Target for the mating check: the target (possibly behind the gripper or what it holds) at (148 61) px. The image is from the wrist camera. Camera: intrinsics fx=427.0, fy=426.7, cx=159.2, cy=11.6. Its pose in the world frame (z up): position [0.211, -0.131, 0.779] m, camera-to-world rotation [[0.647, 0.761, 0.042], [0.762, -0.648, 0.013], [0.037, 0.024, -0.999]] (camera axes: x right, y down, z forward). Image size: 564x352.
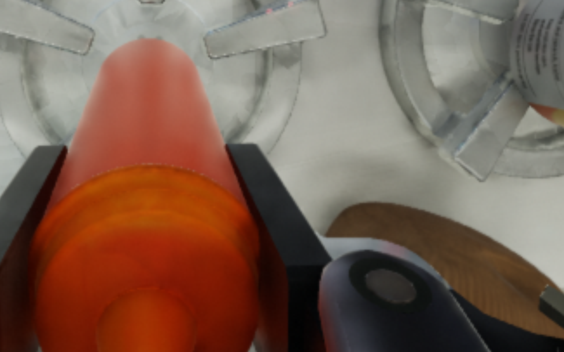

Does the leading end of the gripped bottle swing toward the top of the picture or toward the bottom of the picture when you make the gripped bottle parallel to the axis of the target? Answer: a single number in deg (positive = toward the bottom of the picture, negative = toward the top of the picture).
6.4
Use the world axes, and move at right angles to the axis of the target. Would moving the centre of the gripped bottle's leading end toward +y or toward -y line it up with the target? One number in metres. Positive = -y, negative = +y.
-0.0034
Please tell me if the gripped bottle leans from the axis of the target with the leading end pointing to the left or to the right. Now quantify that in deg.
0.7° right
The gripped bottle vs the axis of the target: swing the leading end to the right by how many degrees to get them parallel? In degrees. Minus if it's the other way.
-0.7
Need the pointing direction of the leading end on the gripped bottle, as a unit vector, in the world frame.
[-0.08, 0.08, -0.99]
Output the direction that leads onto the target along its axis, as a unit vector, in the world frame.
[0.00, 0.00, -1.00]
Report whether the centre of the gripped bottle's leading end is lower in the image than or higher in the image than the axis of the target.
lower
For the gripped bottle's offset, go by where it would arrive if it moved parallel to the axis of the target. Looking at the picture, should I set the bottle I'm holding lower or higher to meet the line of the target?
higher
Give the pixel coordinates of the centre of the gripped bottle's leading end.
[148, 88]
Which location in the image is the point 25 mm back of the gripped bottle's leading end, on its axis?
[148, 116]
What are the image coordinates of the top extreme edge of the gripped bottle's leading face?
[148, 37]
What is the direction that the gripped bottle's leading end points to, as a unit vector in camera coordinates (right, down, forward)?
[-0.02, -0.13, 0.99]
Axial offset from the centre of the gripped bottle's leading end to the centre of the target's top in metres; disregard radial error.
Hard to tell from nearly end-on: about 0.0280 to 0.0460 m. A side view would settle it.
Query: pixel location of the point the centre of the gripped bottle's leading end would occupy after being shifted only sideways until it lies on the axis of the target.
[149, 74]
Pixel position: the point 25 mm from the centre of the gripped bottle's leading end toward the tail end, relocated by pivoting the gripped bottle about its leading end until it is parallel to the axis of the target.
[149, 107]
